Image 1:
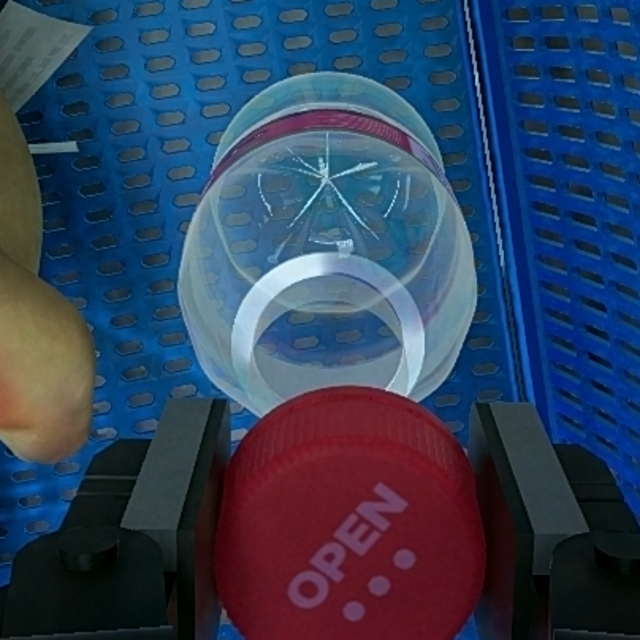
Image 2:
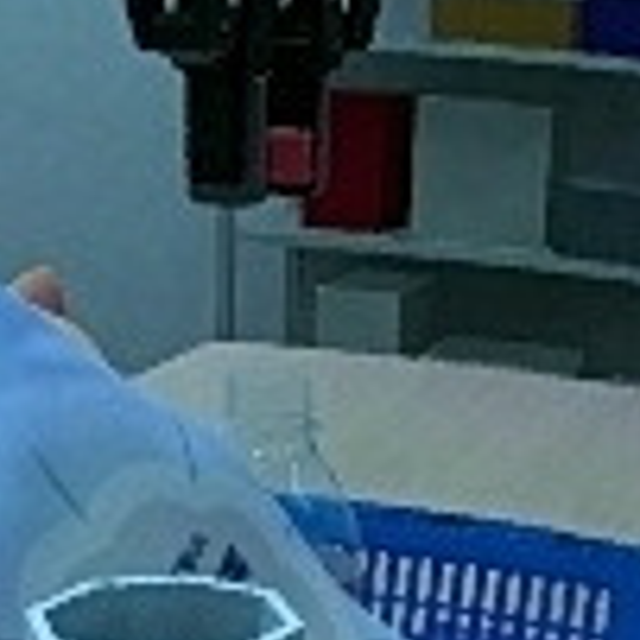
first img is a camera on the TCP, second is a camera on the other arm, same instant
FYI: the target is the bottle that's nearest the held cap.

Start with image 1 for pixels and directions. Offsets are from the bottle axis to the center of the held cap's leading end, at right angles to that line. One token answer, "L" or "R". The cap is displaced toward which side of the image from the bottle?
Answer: R

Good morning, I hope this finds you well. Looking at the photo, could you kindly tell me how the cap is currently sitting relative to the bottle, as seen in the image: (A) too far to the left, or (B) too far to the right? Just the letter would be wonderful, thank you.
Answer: B

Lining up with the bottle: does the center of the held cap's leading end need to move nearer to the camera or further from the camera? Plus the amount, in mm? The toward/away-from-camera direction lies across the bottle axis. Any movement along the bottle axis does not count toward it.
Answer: Further, 5.3 mm

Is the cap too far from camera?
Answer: No

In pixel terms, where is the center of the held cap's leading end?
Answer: (349, 506)

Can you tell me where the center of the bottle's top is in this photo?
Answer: (328, 347)

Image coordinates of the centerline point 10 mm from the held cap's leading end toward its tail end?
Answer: (350, 546)

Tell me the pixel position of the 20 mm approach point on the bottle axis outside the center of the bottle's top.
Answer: (328, 389)

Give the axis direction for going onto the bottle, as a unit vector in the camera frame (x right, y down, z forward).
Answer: [-0.04, -0.24, 0.97]

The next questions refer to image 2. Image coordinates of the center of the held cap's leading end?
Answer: (261, 181)

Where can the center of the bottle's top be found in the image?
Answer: (268, 423)

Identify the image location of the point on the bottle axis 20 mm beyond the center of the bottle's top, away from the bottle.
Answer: (269, 358)

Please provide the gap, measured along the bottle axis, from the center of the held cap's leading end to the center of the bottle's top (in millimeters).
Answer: 73.0 mm

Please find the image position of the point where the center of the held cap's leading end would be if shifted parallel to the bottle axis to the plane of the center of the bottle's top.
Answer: (255, 419)

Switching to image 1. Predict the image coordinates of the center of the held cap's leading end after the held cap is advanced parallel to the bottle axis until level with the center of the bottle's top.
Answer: (342, 316)
